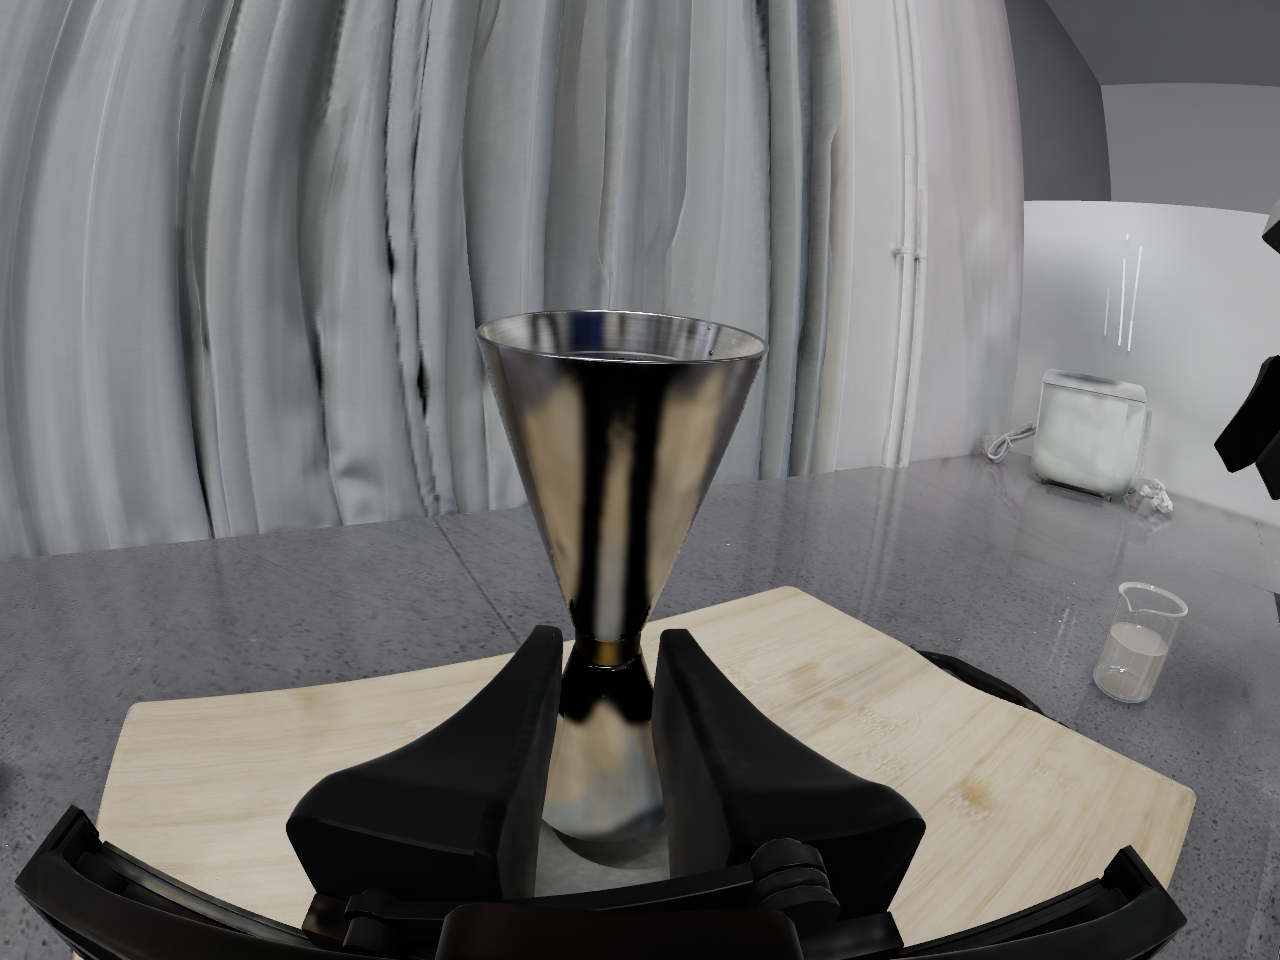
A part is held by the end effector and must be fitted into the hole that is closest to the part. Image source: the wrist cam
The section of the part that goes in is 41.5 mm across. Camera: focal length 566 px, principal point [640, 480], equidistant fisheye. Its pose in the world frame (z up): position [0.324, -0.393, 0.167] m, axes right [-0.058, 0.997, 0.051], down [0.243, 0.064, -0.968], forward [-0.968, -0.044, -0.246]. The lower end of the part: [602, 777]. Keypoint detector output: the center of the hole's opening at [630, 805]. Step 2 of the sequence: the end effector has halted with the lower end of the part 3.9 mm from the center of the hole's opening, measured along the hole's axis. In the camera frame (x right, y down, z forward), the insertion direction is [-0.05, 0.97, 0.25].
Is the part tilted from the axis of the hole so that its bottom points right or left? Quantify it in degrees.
Left, 0.7°

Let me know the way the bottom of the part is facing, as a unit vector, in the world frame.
[-0.18, -0.02, -0.98]

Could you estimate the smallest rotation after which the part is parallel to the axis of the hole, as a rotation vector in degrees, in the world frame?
[1, -10, 0]

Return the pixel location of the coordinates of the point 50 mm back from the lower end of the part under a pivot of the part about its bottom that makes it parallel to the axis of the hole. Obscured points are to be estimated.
[607, 616]

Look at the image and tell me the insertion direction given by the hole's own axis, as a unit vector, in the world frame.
[0.00, 0.00, -1.00]

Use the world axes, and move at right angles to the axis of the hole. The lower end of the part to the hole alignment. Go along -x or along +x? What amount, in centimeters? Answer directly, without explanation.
+x, 0.62 cm

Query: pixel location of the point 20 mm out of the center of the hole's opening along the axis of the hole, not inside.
[634, 751]

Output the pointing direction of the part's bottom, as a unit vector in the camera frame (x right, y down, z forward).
[-0.06, 0.91, 0.41]

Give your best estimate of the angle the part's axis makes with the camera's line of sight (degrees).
35.4°

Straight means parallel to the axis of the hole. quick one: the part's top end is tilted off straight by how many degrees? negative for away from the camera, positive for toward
+10.2°

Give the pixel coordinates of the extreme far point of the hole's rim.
[631, 752]

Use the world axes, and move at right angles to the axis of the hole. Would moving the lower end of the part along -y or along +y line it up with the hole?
+y

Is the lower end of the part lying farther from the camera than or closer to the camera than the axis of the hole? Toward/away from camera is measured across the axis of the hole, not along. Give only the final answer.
Farther

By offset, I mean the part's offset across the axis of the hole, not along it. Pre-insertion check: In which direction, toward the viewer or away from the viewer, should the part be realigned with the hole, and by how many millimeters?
Toward the viewer, 6.7 mm

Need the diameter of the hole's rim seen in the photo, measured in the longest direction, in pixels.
167 px

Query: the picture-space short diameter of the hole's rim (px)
116 px

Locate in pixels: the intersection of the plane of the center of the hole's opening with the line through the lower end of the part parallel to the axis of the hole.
[602, 787]
